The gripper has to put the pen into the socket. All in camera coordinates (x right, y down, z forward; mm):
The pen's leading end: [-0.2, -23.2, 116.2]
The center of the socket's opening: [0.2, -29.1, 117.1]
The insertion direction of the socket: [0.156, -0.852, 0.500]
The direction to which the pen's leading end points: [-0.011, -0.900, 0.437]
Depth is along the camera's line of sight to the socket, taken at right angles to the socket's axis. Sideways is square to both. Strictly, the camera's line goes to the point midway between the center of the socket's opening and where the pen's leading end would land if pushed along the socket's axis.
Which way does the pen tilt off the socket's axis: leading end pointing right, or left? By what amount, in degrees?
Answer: Left, 10 deg
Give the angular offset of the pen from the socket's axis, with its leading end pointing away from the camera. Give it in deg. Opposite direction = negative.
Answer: -3
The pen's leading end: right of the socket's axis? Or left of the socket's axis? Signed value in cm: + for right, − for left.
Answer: 0.08
